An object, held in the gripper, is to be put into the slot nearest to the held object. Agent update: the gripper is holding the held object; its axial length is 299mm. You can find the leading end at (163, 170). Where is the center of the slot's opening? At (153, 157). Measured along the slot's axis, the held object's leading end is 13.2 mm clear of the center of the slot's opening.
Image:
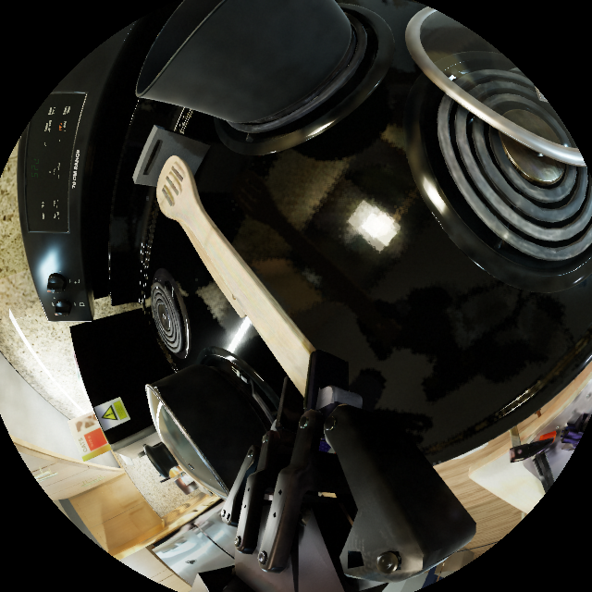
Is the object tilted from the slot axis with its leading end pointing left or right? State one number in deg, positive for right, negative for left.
0.7

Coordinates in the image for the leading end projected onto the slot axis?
(155, 161)

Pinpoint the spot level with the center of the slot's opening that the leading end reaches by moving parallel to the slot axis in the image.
(161, 166)

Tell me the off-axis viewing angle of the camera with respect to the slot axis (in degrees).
23.2

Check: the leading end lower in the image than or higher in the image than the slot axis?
Lower
